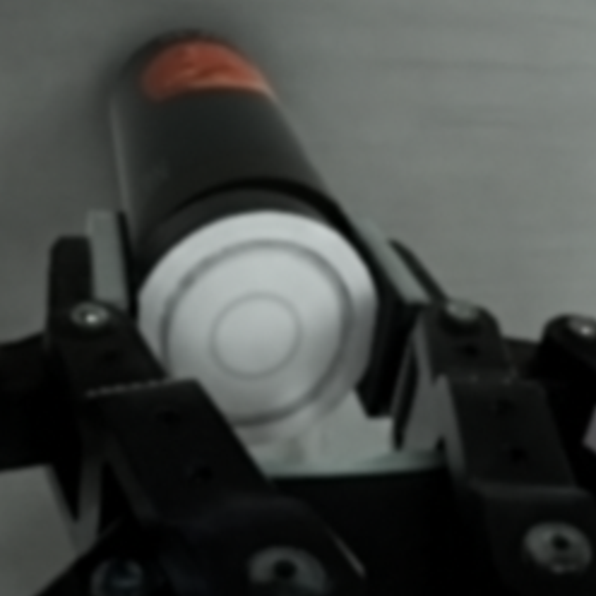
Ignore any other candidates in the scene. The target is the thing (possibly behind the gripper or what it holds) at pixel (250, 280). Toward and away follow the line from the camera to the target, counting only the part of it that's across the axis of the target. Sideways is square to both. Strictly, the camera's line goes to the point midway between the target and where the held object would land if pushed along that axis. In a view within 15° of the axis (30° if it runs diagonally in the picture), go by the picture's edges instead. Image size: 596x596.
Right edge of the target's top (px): x=359, y=241
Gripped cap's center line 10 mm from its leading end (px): x=252, y=329
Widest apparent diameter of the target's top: 228 px
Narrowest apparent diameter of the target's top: 188 px
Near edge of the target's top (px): x=218, y=183
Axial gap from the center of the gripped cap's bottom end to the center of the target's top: 7 mm
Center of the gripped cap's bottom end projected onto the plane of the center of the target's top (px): x=233, y=284
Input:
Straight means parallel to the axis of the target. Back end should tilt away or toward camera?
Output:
away
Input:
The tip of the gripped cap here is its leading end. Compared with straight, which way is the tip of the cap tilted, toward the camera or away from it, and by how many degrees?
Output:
Away from the camera, 10°
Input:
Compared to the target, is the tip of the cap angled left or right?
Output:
Left.
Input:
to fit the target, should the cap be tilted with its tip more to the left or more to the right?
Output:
right
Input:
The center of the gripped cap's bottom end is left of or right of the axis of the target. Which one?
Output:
Left
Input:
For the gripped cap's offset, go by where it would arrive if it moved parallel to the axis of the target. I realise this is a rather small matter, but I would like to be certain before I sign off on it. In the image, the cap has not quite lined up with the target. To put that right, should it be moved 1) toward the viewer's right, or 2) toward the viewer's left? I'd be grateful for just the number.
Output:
1
